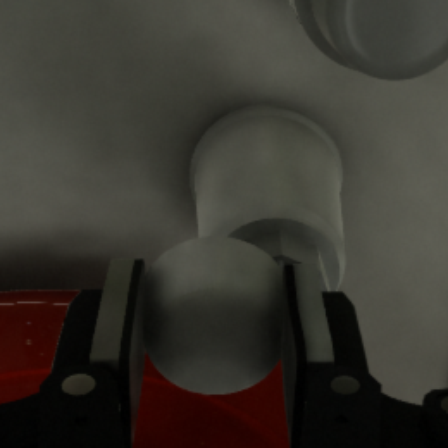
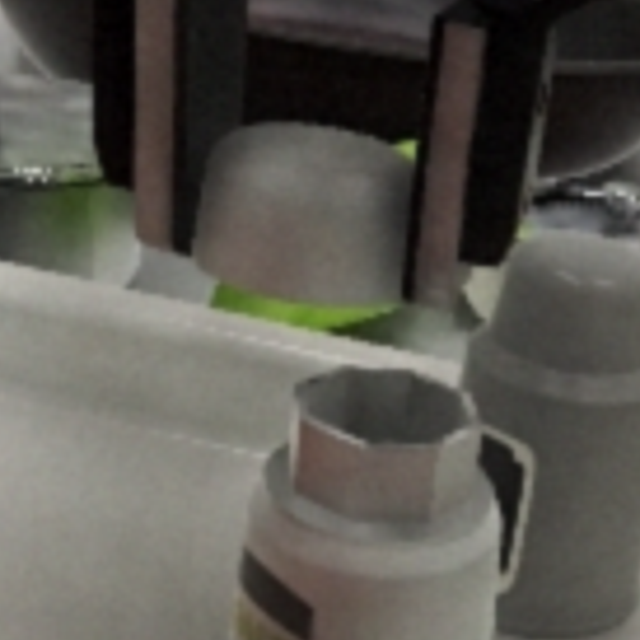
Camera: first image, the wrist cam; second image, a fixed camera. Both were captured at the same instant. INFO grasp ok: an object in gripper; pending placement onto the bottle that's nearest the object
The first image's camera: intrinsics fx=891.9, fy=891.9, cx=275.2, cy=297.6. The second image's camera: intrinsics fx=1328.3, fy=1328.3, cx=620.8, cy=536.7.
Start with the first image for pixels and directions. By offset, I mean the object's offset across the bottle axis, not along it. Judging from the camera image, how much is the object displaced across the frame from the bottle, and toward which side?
13.6 mm toward the left

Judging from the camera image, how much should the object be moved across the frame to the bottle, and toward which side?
13.6 mm toward the right

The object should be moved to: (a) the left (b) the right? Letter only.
b

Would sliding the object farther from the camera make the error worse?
No
